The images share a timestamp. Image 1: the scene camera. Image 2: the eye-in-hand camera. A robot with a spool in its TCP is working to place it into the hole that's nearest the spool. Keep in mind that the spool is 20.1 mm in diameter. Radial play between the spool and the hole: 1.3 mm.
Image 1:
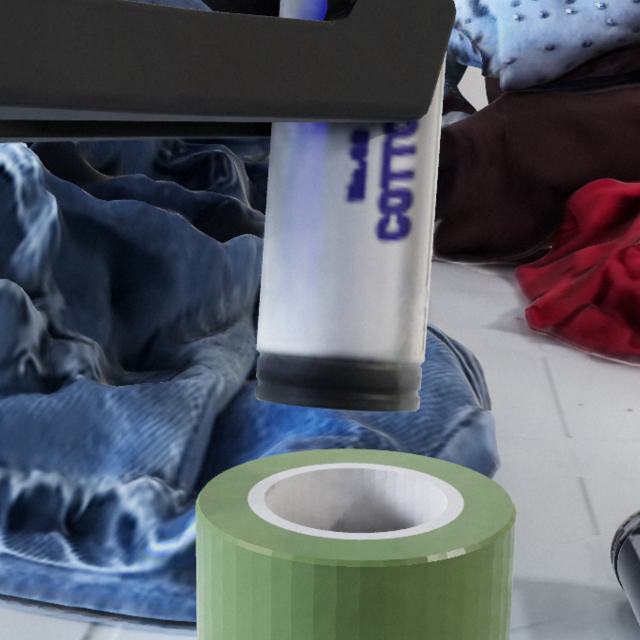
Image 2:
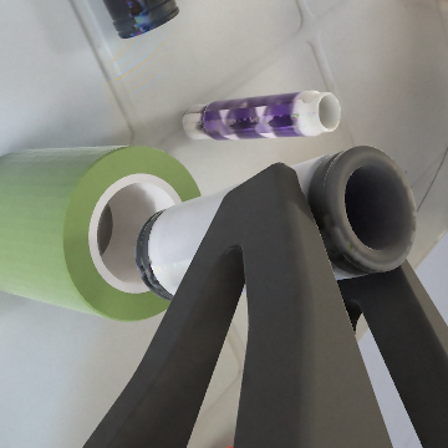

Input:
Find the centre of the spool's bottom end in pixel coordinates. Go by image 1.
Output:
(336, 404)

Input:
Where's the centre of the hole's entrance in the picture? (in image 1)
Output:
(355, 498)

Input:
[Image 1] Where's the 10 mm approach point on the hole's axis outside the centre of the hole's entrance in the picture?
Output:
(357, 421)

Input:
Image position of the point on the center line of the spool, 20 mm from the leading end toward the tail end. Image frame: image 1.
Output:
(348, 237)

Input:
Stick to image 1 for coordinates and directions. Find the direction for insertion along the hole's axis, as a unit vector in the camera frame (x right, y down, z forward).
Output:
[-0.01, 0.97, 0.24]

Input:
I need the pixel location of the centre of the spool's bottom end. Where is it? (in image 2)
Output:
(175, 254)

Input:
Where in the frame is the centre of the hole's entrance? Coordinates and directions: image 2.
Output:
(141, 233)

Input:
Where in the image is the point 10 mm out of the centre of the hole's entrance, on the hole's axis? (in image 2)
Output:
(168, 236)

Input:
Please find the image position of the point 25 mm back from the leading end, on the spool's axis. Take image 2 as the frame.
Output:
(248, 237)

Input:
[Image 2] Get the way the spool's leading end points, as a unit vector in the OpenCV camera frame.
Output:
[-0.64, 0.21, 0.74]

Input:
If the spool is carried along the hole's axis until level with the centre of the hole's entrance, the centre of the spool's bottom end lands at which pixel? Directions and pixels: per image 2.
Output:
(139, 250)

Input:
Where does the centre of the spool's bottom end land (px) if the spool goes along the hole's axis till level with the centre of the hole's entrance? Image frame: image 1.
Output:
(335, 506)

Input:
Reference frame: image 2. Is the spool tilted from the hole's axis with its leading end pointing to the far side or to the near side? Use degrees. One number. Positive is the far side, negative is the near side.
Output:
+7

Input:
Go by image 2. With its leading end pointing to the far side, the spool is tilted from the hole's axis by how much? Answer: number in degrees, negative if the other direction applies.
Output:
+7

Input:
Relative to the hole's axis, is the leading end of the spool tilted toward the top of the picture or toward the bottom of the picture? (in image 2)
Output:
Down

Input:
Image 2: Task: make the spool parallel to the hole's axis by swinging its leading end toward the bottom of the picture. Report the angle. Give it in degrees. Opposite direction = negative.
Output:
-11

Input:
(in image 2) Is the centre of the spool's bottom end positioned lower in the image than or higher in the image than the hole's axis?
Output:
Lower

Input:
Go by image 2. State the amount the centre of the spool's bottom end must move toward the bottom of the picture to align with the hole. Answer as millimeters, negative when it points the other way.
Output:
-3.8
